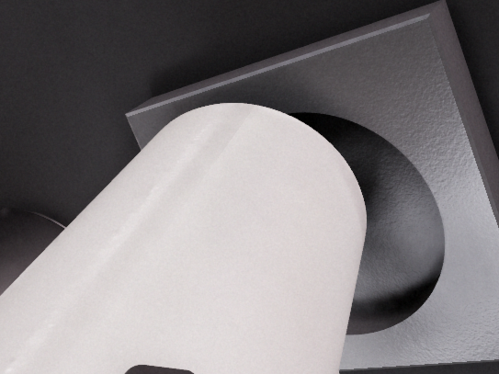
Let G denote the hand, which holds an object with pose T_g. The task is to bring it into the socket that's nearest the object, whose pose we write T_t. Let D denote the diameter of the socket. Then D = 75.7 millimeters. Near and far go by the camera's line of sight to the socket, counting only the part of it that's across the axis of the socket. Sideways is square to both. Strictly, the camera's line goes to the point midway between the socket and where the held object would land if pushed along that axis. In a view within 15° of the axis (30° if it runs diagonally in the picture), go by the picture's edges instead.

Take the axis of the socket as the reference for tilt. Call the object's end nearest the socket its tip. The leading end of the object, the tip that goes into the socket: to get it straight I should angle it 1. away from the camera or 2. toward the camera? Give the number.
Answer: 1
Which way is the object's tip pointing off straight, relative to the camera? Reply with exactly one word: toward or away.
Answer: toward
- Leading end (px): [251, 202]
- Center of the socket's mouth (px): [318, 229]
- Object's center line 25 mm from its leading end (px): [225, 252]
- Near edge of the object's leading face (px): [314, 126]
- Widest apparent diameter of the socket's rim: 251 px
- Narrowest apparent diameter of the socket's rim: 204 px
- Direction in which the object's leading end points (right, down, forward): [0.35, -0.53, 0.78]
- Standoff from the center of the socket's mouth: 9 mm
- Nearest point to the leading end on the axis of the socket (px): [308, 242]
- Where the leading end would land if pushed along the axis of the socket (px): [262, 190]
